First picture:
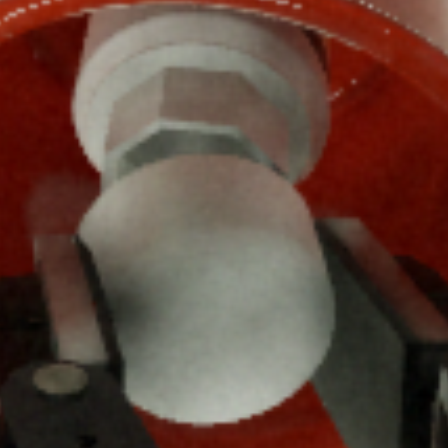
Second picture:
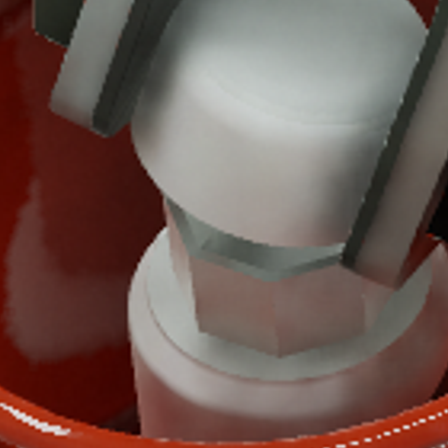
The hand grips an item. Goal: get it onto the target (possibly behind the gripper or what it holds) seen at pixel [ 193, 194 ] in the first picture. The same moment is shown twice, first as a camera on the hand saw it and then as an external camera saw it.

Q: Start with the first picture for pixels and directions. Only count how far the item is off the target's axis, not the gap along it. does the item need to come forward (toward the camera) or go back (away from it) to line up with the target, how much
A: forward, 1.4 mm

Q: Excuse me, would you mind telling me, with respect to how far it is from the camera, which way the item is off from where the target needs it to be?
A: Too far from the camera

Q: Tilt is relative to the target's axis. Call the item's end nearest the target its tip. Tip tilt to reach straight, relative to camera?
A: 7° toward the camera.

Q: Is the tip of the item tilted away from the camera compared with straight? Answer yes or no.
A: yes

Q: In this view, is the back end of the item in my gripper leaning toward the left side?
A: No

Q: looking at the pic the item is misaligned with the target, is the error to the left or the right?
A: to the right

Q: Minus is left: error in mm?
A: 0.8 mm
